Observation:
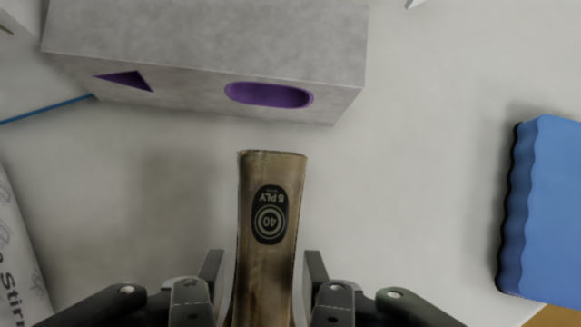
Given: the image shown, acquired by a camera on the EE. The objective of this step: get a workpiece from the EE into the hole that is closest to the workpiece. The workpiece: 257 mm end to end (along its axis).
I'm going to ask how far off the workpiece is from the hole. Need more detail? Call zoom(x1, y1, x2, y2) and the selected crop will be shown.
zoom(150, 7, 470, 327)
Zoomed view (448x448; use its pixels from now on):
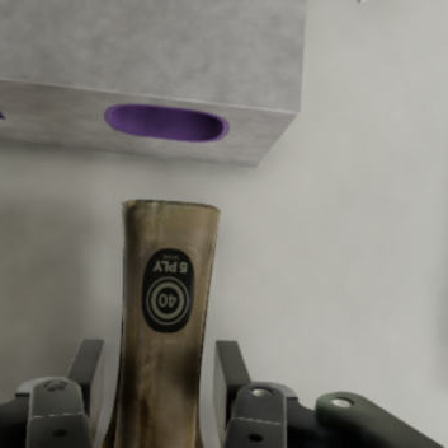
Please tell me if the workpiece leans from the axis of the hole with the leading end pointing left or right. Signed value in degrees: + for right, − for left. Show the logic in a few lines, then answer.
Leading end at (171, 205)
50 mm back along its center line: (157, 355)
If it were straight, that would be at (157, 356)
The difference has a component of 0.4 px right
At about 3.07 px/mm, that's 0.4 / 3.07 = 0.1 mm
Its rear end leans asin(0.1 / 50) = 0° that way
Answer: 0
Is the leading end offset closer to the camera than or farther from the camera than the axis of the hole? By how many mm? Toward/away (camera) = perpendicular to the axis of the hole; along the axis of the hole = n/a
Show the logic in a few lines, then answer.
Leading end at (171, 205), hole at (167, 124)
Gap along the axis ≈ 28.4 mm
Pushed straight in, it lands at (179, 125)
Its miss has a component of 0.7 px closer to the camera
Scale that way ≈ 0.95 px/mm
Offset = 0.7 / 0.95 = 0.7 mm
Answer: 0.7 mm closer
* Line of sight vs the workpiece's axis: 81°
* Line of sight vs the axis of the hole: 71°
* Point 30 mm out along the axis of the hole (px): (158, 209)
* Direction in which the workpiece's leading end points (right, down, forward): [0.08, -0.99, 0.14]
